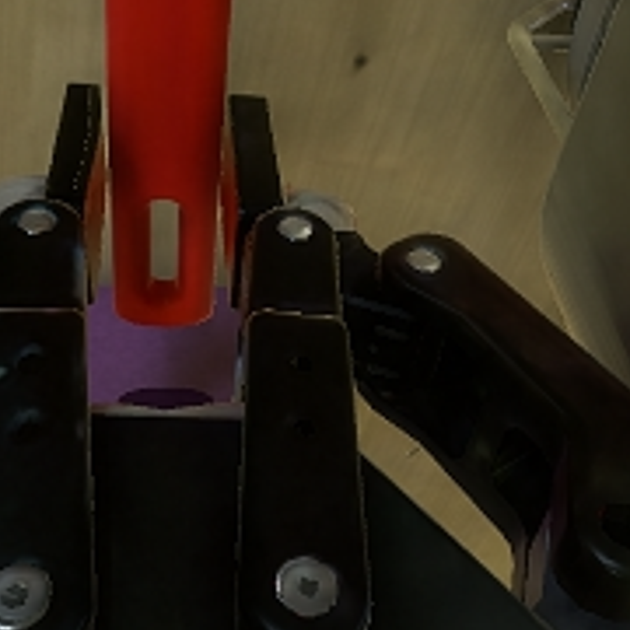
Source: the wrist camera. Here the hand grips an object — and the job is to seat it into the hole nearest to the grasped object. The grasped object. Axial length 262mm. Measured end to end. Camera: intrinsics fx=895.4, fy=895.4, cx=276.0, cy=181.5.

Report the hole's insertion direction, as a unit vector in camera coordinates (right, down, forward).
[-0.04, 0.77, 0.64]
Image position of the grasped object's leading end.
(163, 317)
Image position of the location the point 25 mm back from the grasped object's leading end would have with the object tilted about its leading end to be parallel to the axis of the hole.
(158, 233)
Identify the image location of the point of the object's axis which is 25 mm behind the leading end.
(165, 233)
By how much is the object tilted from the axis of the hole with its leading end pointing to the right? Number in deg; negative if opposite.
-3.3
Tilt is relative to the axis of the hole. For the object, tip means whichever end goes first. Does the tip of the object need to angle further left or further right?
Further right
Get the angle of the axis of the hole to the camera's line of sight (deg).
36.4°
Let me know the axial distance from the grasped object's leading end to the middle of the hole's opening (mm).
32 mm
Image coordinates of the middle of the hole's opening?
(164, 405)
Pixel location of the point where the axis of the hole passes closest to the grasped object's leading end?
(159, 315)
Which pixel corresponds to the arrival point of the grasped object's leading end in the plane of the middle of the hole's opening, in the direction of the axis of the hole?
(168, 406)
